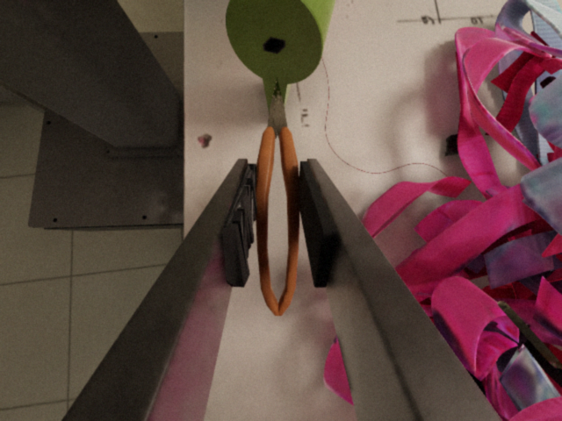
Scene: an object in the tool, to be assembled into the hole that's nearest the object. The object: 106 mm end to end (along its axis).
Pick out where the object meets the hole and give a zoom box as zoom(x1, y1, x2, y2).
zoom(230, 10, 370, 150)
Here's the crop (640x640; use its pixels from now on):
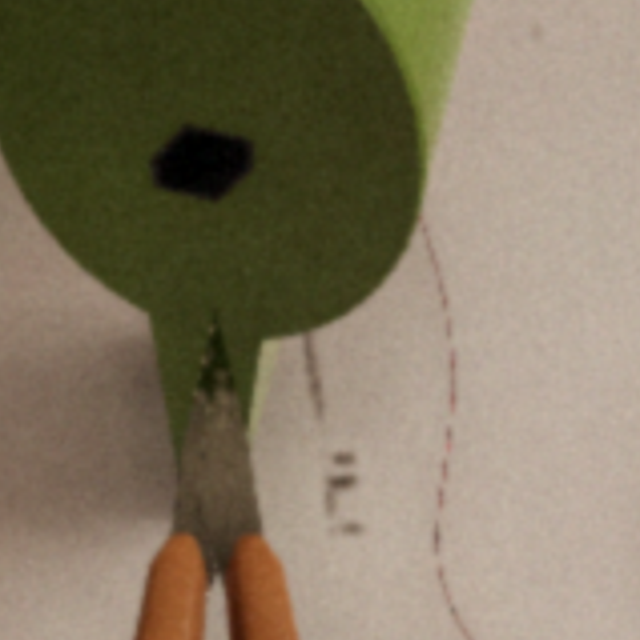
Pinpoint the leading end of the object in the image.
(214, 315)
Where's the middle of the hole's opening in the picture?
(201, 164)
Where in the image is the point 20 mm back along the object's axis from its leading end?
(216, 491)
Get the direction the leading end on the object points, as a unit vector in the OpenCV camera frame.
[-0.01, -0.99, 0.14]
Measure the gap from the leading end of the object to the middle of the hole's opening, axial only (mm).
11
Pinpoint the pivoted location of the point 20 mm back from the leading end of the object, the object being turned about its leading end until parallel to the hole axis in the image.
(166, 485)
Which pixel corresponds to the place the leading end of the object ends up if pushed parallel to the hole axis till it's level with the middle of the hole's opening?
(239, 228)
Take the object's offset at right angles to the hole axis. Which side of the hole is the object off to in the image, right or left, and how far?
Right, 5 mm
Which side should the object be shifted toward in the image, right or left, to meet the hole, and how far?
Left, 5 mm
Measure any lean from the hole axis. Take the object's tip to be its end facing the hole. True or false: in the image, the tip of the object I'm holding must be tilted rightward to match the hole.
True
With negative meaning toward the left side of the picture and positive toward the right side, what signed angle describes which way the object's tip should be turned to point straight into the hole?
+14°
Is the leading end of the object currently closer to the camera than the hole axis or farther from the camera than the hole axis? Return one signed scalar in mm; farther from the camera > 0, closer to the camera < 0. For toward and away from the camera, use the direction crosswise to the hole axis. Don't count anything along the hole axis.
+5
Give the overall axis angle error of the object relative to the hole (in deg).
15
